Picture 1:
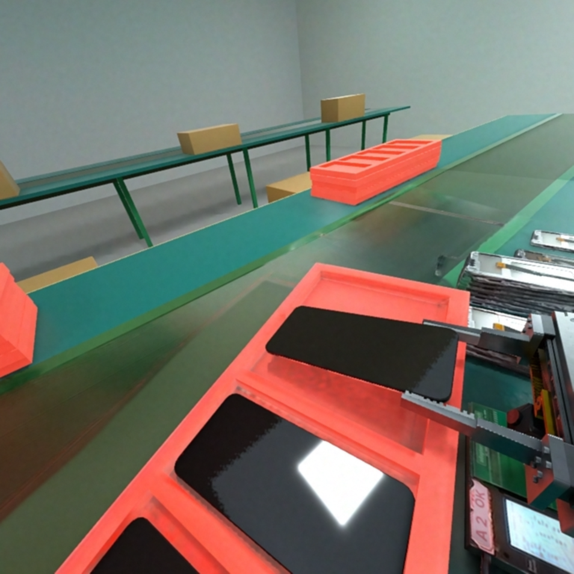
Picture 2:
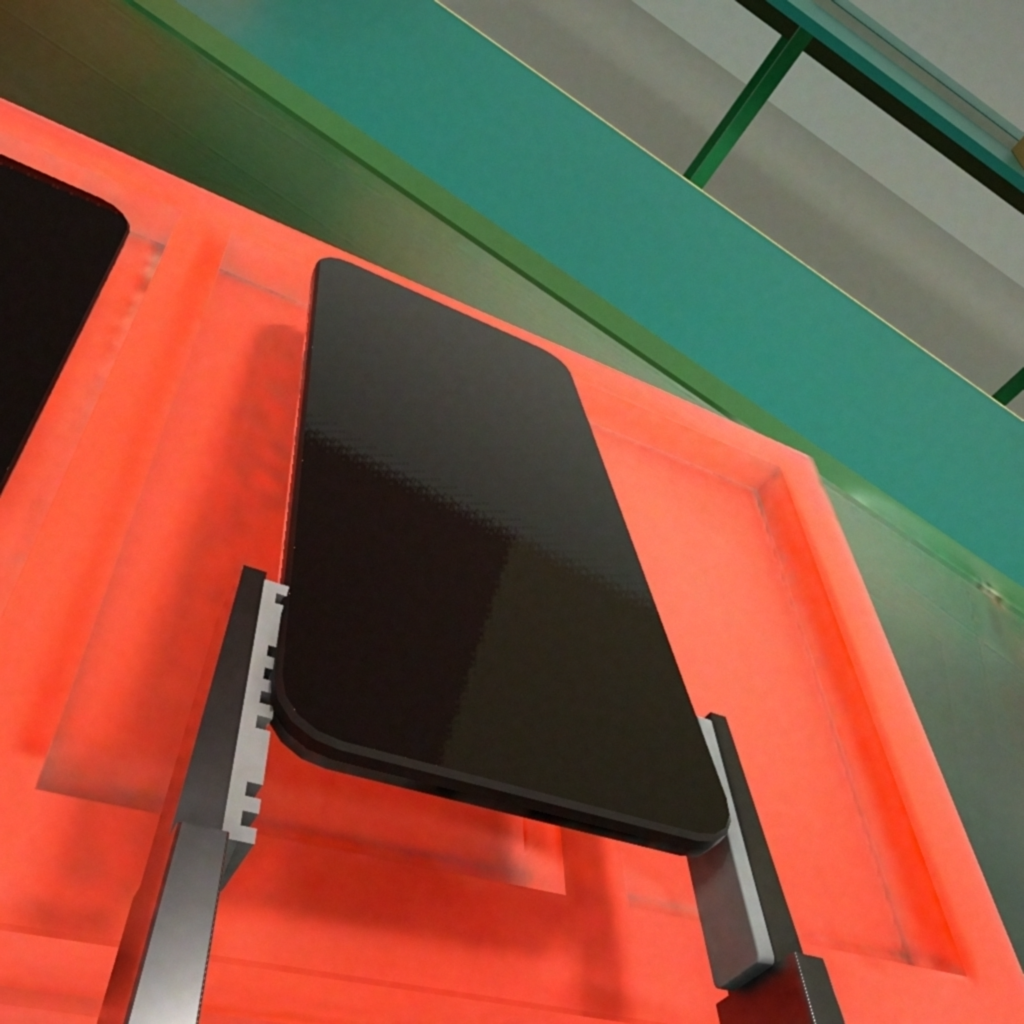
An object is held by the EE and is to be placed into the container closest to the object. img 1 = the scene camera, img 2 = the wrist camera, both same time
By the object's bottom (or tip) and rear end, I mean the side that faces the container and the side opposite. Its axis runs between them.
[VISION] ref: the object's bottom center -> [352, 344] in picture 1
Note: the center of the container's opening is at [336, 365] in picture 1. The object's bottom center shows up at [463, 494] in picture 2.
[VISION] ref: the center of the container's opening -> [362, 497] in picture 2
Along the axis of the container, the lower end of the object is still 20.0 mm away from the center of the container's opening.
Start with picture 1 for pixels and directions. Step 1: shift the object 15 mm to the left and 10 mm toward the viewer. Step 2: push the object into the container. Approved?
Not yet. Swing the object's rear end 9 deg to the right and 3 deg toward the viewer, pivoting on its bottom. Then make that move, and push it straight in.
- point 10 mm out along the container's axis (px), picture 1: [336, 359]
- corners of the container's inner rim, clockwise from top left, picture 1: [287, 313], [440, 363], [422, 456], [241, 367]
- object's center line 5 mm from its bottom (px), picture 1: [352, 340]
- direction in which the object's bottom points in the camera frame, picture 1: [0.25, 0.83, 0.50]
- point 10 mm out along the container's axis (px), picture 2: [380, 467]
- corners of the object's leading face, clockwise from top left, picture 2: [310, 269], [555, 377], [722, 873], [255, 759]
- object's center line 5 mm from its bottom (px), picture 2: [474, 476]
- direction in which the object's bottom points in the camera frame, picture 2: [-0.47, 0.75, 0.46]
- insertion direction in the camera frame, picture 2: [-0.50, 0.64, 0.58]
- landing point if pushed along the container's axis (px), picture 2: [421, 552]
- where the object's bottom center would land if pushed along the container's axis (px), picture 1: [352, 358]
